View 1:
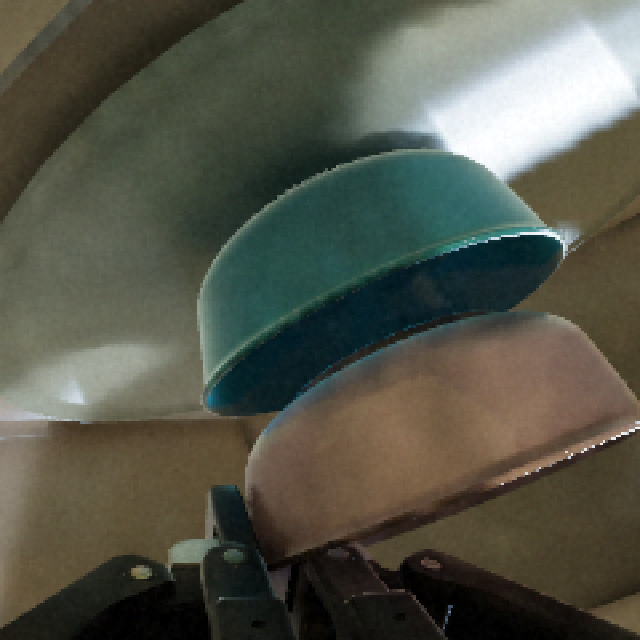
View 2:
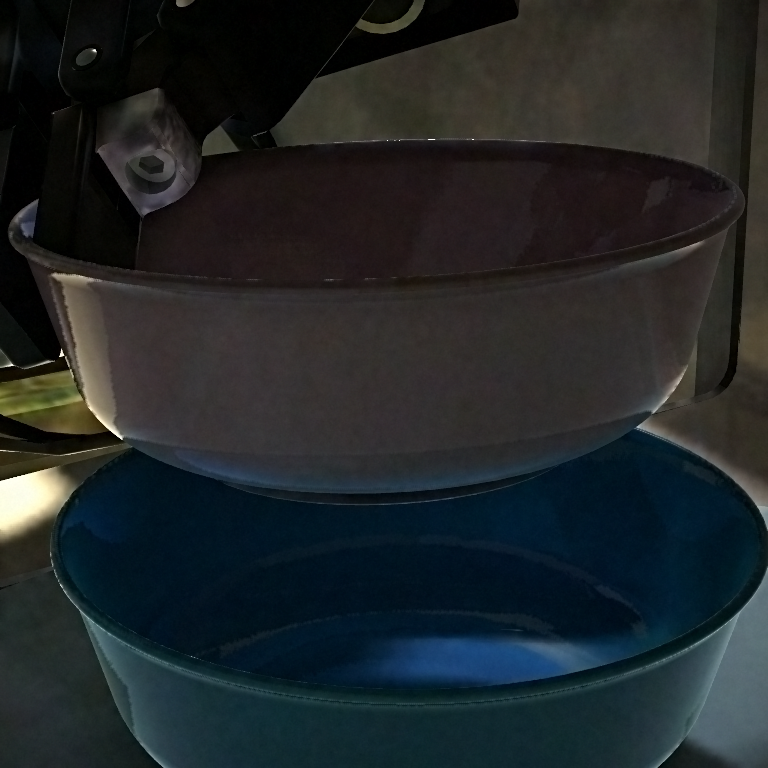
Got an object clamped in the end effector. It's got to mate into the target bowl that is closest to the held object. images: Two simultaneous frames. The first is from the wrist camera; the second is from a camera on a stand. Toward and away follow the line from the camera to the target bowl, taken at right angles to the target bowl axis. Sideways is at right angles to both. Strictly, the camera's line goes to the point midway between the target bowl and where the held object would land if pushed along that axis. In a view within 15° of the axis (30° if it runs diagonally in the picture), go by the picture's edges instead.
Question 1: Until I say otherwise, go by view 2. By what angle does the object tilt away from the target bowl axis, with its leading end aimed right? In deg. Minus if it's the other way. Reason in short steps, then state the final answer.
Leading end at [385, 439]
30 mm back along its center line: [378, 262]
If it were straight, that would be at [386, 266]
The difference has a component of 7.8 px left
At about 6.22 px/mm, that's 7.8 / 6.22 = 1.3 mm
Its back end leans asin(1.3 / 30) = 2° that way, so its leading end points right
=> +2
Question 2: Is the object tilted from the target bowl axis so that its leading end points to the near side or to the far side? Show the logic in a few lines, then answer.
Leading end at [385, 439]
30 mm back along its center line: [378, 262]
If it were straight, that would be at [386, 266]
The difference has a component of 3.9 px to the far side
At about 1.81 px/mm, that's 3.9 / 1.81 = 2.2 mm
Its back end leans asin(2.2 / 30) = 4° that way, so its leading end points to the near side
=> near side
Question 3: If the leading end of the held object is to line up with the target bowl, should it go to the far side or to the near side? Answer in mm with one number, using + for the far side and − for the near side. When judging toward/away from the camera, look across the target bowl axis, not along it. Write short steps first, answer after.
View 2: leading end at [385, 439], target bowl at [408, 519]
View 1: leading end at [400, 368], target bowl at [389, 337]
Let g be the gap along the axis, d the offset away from view 2's camera, and s the offset to the right in view 2
s ≈ -3.7 mm
In view 2 it looks 13.1 mm out along the axis: 0.91 g + 0.41 d = 13.1
In view 1 it looks 8.8 mm out along the axis: 0.98 g - 0.2 d + 0.07 s = 8.8
Solving: g = 10.8 mm, d = 7.9 mm
=> -7.9
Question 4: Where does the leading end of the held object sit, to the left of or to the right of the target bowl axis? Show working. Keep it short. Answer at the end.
Leading end at [385, 439], target bowl at [408, 519]
Gap along the axis ≈ 10.9 mm
Pushed straight in, it lands at [385, 500]
Its miss has a component of 22.4 px left
Scale that way ≈ 6.04 px/mm
Offset = 22.4 / 6.04 = 3.7 mm
=> left
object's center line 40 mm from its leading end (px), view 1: [454, 508]
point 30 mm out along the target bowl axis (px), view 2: [409, 346]
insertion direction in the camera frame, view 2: [0.00, 0.94, 0.35]
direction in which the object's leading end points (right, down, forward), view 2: [0.04, 0.96, 0.28]
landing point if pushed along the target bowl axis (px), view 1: [384, 332]
